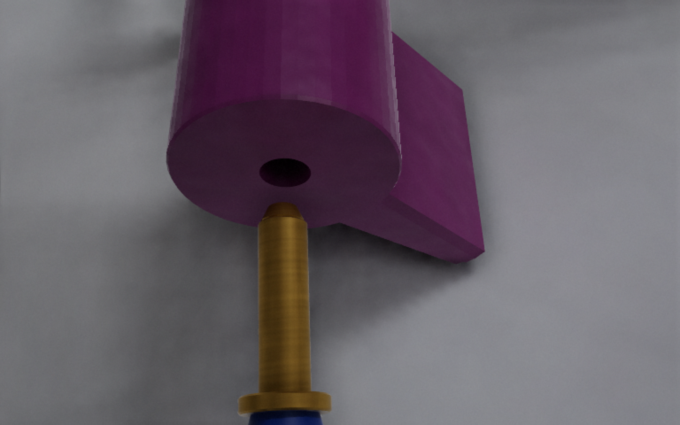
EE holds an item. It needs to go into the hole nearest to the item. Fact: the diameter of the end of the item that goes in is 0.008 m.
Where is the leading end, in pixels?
[282, 206]
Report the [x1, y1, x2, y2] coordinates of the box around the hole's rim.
[259, 158, 310, 187]
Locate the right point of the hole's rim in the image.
[310, 173]
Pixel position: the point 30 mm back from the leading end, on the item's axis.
[284, 393]
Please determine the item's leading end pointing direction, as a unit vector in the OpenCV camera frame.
[-0.04, -0.94, 0.34]
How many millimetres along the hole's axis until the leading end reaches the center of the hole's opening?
6 mm
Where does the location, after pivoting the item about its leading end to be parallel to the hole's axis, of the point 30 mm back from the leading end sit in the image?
[278, 385]
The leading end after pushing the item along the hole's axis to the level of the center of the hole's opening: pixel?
[283, 173]
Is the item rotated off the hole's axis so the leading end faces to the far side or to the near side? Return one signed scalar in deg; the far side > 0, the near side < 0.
-11
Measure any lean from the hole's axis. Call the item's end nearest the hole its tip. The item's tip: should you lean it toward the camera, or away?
away
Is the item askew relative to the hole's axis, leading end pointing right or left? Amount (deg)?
left, 2°
